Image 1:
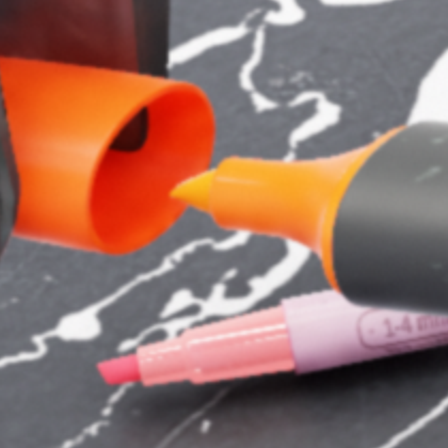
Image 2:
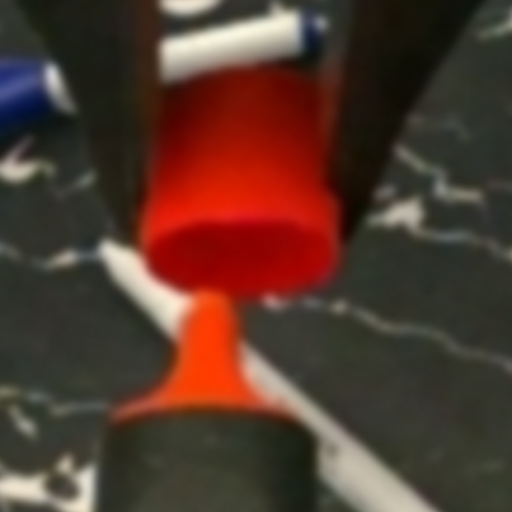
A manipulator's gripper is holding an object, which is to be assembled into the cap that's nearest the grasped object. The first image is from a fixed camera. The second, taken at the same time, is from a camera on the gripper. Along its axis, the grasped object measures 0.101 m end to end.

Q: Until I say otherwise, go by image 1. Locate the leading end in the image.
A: [177, 187]
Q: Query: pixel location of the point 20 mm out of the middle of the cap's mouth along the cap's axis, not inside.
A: [307, 196]
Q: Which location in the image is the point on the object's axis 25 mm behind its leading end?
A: [377, 210]
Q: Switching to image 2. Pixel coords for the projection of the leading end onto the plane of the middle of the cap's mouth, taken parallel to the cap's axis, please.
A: [212, 259]
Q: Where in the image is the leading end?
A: [211, 290]
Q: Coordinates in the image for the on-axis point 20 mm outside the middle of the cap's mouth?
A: [236, 374]
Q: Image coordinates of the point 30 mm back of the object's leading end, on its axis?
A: [205, 465]
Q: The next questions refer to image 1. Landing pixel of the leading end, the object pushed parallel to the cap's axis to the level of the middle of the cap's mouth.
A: [134, 179]
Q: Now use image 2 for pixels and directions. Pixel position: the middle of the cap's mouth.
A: [239, 260]
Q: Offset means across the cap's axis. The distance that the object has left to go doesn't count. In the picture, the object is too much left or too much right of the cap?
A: Too much left
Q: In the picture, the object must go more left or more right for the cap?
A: More right
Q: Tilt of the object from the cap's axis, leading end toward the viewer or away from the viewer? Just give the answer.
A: away
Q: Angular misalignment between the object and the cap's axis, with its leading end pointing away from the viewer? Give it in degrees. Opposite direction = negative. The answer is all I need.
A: 3
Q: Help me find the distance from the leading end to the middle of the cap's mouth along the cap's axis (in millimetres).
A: 5.7 mm
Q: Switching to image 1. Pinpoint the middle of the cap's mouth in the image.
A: [152, 168]
